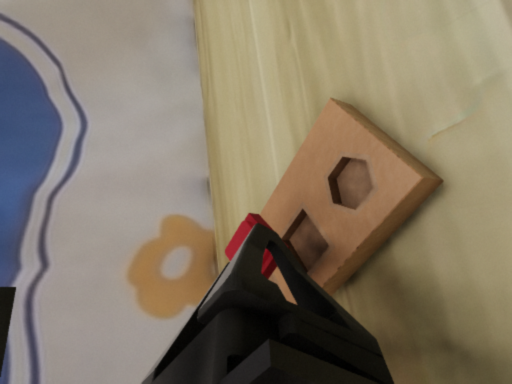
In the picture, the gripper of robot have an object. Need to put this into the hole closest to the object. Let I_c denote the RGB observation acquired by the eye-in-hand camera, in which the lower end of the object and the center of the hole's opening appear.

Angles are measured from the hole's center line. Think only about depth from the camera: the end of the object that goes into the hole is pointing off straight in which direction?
Away from the camera

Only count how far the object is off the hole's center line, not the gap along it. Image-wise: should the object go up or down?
Up

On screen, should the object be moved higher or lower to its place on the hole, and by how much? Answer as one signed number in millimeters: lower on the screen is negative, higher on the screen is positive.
+3.0 mm

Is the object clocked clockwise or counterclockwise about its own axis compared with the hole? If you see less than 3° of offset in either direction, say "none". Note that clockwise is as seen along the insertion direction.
Counterclockwise

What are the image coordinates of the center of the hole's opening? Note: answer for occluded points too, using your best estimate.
(302, 242)

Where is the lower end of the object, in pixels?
(260, 250)

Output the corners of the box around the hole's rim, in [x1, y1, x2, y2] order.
[280, 208, 329, 278]

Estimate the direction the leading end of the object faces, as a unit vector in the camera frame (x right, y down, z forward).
[0.68, 0.13, 0.72]

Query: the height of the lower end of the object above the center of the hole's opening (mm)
35.3

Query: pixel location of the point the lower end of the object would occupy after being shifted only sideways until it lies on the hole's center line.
(260, 245)

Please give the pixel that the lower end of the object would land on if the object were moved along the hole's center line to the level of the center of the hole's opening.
(303, 247)
